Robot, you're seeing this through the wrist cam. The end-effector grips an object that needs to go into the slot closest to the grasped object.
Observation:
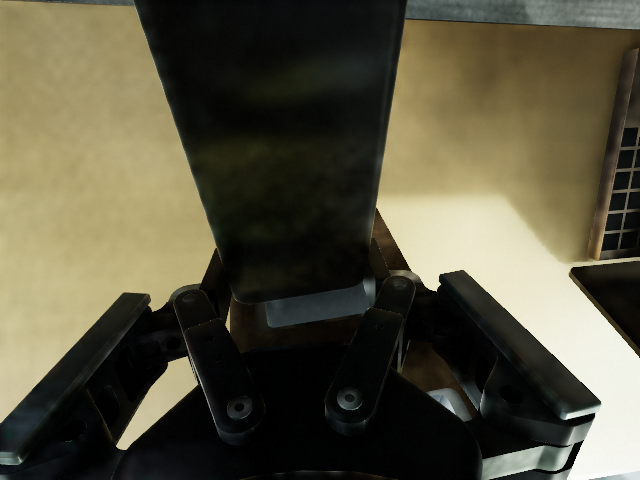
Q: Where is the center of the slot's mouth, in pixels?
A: (332, 298)
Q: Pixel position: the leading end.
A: (298, 281)
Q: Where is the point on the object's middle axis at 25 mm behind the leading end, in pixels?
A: (295, 252)
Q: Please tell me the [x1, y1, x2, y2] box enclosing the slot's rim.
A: [263, 272, 404, 328]
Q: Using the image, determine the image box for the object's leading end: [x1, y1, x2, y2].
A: [242, 258, 355, 307]
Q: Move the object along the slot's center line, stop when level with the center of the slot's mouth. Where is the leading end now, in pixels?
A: (299, 290)
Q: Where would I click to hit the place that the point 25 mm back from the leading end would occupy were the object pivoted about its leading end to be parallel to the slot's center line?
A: (295, 243)
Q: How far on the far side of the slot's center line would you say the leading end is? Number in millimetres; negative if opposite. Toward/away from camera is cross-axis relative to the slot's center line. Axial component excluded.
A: +6.6
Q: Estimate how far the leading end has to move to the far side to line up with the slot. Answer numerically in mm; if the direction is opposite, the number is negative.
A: -6.6
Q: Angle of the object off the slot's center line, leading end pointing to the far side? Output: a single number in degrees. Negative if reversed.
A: +13
